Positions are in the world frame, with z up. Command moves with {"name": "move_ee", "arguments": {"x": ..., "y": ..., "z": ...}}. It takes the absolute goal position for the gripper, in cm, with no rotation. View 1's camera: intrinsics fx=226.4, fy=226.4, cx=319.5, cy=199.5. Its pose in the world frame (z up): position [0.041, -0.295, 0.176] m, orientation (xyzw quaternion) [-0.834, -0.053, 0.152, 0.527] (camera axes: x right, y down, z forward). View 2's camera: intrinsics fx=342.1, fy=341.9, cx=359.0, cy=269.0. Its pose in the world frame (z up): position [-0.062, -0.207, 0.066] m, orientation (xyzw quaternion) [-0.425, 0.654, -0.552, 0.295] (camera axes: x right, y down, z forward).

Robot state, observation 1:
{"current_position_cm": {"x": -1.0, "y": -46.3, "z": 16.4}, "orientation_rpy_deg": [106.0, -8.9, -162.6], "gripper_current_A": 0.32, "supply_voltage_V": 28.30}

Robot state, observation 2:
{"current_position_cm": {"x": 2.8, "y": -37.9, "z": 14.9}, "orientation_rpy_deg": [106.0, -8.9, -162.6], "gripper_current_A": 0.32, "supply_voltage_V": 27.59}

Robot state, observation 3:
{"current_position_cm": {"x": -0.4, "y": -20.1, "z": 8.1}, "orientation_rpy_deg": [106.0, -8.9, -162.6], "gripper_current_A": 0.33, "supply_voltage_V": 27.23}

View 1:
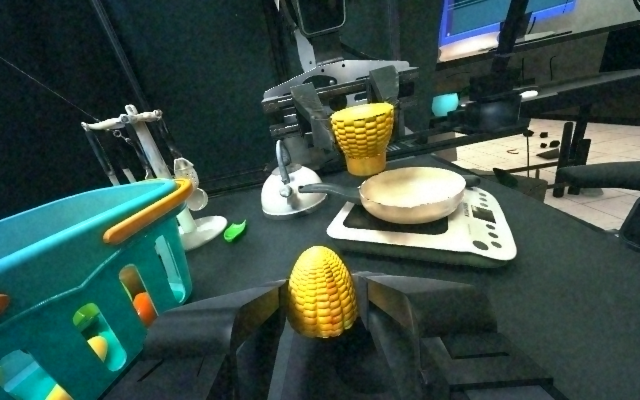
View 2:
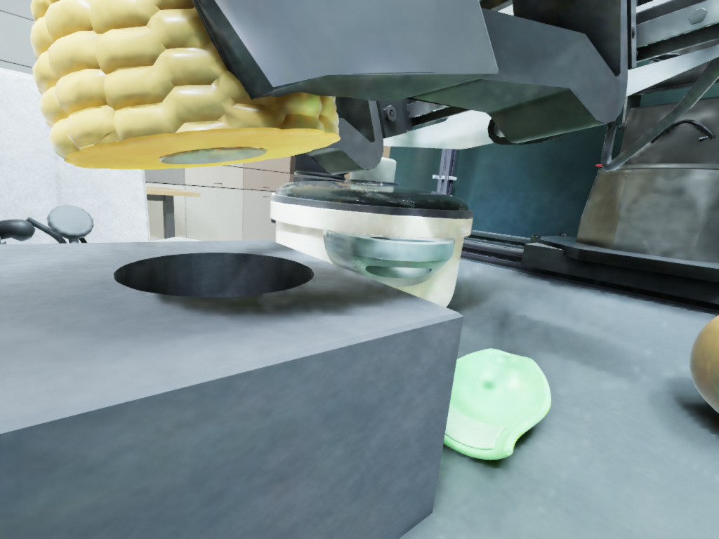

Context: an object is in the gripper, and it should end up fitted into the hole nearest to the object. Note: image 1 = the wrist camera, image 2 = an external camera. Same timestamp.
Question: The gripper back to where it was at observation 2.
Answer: {"name": "move_ee", "arguments": {"x": 2.8, "y": -37.9, "z": 14.9}}

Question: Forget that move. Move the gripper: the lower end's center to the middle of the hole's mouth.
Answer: {"name": "move_ee", "arguments": {"x": 1.9, "y": -20.4, "z": 5.7}}
